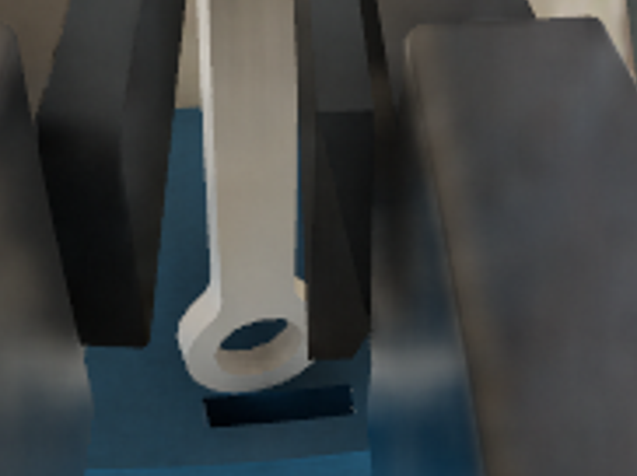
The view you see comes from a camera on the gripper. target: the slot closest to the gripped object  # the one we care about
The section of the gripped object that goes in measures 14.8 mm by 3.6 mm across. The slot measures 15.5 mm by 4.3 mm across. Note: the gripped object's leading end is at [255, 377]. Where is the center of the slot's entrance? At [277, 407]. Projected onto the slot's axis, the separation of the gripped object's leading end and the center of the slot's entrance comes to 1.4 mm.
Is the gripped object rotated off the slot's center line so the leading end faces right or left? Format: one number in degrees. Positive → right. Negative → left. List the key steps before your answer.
Leading end at [255, 377]
30 mm back along its center line: [249, 176]
If it were straight, that would be at [215, 167]
The difference has a component of 31.3 px right
At about 11.37 px/mm, that's 31.3 / 11.37 = 2.8 mm
Its tail end leans asin(2.8 / 30) = 5° that way, so its leading end points left
Answer: -5

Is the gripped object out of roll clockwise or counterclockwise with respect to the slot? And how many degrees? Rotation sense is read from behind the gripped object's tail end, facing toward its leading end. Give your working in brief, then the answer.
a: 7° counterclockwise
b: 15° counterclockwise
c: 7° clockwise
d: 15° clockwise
Across its leading end, its midline runs from [214, 386] to [295, 367]
Matched to the slot, that would run from [212, 378] to [297, 375]
So it's rolled about 15° counterclockwise
Answer: b

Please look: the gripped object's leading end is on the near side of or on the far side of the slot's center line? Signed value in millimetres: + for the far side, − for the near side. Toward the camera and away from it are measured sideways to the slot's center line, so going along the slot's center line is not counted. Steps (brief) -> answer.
Leading end at [255, 377], slot at [277, 407]
Gap along the axis ≈ 1.4 mm
Pushed straight in, it lands at [256, 385]
Its miss has a component of 24.9 px to the far side
Scale that way ≈ 6.94 px/mm
Offset = 24.9 / 6.94 = 3.6 mm
Answer: +3.6

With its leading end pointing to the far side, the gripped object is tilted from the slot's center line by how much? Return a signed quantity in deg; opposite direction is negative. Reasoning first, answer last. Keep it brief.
If it were straight, the gripped object would be seen about 40° from end-on
It's seen about 37° from end-on
Its tail end leans 40 - 37 = 3° to the near side, so its leading end points to the far side
Answer: +3

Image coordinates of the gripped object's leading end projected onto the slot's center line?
[275, 399]
